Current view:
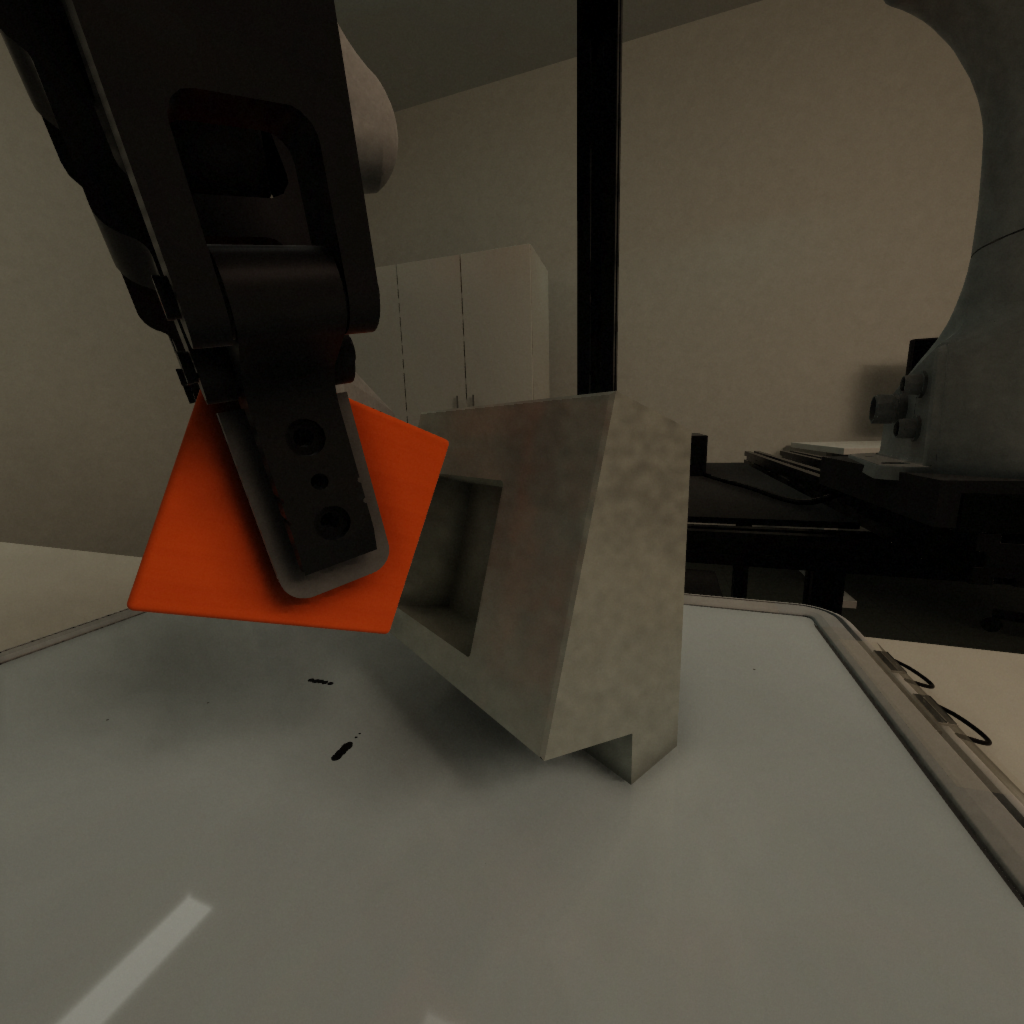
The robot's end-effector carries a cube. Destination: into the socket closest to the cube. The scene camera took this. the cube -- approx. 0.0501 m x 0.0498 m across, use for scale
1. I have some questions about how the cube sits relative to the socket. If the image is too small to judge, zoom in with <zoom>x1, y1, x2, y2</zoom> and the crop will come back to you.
<zoom>40, 260, 610, 830</zoom>
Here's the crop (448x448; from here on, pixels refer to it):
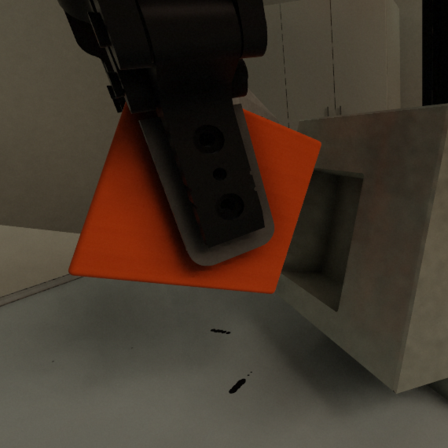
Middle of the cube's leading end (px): (271, 204)
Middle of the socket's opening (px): (315, 229)
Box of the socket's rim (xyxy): [278, 165, 364, 312]
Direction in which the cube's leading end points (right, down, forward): [0.75, 0.26, 0.61]
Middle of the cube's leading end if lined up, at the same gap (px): (265, 224)
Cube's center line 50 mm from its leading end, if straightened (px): (100, 181)
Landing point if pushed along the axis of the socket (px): (321, 211)
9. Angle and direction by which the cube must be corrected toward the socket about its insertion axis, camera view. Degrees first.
2.0° counterclockwise
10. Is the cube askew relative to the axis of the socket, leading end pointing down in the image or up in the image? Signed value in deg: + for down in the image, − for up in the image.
6.7
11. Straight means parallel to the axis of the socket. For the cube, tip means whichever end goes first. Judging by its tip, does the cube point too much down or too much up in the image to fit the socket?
down
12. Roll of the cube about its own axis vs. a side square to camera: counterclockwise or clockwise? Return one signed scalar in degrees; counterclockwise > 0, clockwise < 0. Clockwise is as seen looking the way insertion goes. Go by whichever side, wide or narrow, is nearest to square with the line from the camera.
-4.1
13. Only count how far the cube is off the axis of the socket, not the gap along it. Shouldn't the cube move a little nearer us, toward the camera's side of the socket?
No
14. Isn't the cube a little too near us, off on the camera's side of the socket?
Yes
